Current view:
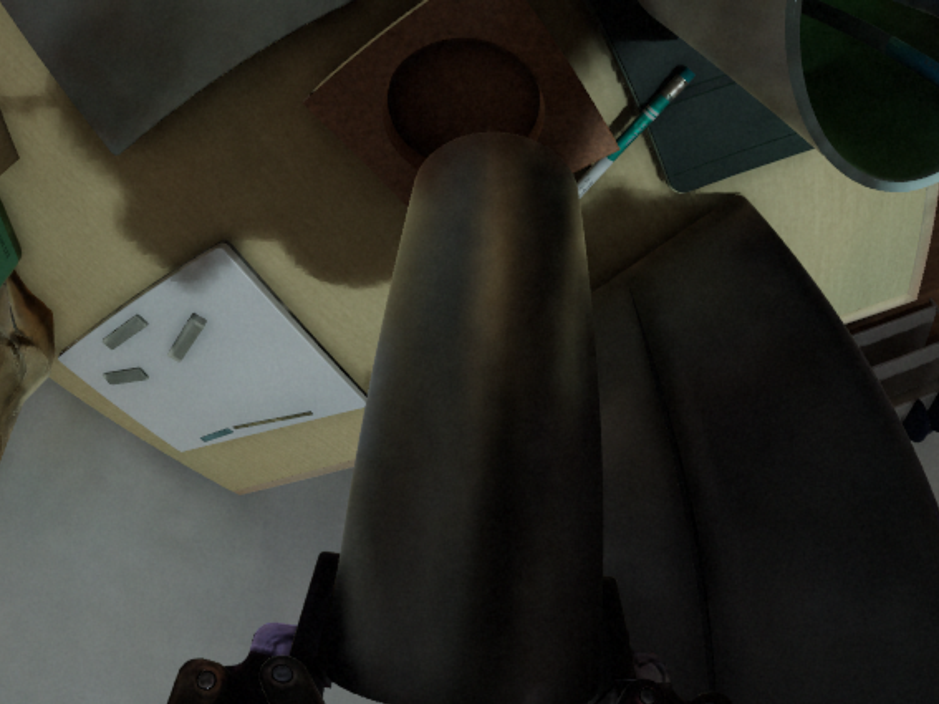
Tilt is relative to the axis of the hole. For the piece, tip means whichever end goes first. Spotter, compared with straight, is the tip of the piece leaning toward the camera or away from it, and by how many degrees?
Toward the camera, 13°

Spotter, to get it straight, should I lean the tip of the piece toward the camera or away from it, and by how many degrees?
Away from the camera, 13°

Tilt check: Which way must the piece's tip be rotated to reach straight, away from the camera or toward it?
The tip must be rotated 13° away from the camera.

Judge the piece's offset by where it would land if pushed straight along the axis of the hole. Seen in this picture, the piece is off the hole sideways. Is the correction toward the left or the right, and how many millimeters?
Toward the left, 14 mm

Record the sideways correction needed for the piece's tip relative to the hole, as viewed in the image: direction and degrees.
Left, 4°

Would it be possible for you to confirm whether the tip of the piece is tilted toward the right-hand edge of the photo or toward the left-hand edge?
It is tilted toward the right-hand edge.

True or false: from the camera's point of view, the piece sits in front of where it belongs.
False
